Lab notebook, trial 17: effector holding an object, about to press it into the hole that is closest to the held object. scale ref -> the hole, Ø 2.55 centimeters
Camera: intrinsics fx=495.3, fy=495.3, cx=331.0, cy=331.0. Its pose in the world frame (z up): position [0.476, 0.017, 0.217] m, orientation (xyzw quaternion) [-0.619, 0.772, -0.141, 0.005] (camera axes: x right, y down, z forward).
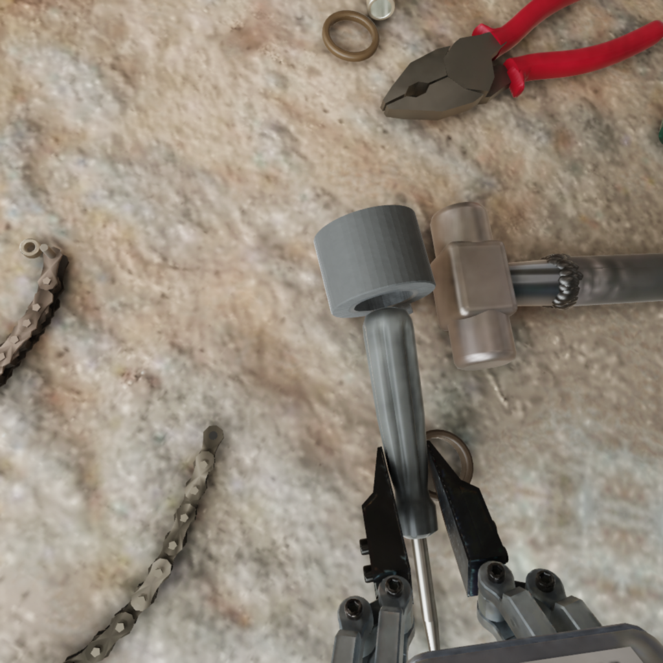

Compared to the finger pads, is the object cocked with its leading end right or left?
Right

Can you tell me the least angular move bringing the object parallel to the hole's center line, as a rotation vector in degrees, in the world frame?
[0, 1, 6]

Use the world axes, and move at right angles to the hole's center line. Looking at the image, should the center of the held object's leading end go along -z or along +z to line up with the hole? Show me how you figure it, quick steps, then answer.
Move right ≈ 0.2 mm, along [0.00, -0.94, 0.33]
Move farther from the camera ≈ -4.7 mm, along [0.00, -0.33, -0.94]
z: 0.2 × 0.33 + -4.7 × -0.94 = 4.5 mm
Answer: +z

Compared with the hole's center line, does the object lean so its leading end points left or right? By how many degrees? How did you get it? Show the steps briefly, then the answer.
Leading end at (385, 309)
50 mm back along its center line: (402, 427)
If it were straight, that would be at (416, 425)
The difference has a component of 13.8 px left
At about 2.46 px/mm, that's 13.8 / 2.46 = 5.6 mm
Its back end leans asin(5.6 / 50) = 6° that way, so its leading end points right
Answer: 6° right

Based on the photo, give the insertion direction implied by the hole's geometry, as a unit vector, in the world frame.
[1.00, 0.00, 0.00]

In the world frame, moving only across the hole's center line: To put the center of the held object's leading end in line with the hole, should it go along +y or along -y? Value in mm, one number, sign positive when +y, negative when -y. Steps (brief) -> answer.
Move right ≈ 0.2 mm, along [0.00, -0.94, 0.33]
Move farther from the camera ≈ -4.7 mm, along [0.00, -0.33, -0.94]
y: 0.2 × -0.94 + -4.7 × -0.33 = 1.4 mm
Answer: 1.4

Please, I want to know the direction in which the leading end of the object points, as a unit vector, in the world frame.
[0.99, -0.11, 0.02]

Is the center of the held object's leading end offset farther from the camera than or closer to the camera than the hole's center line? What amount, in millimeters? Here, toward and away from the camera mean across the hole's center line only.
4.7 mm farther

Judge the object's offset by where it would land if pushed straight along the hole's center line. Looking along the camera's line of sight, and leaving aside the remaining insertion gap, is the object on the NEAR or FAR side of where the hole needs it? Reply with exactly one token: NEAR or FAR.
FAR
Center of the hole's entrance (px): (383, 301)
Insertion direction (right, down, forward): [-0.23, -0.96, 0.18]
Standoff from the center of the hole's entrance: 2.7 mm
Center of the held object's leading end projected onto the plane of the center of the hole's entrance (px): (383, 303)
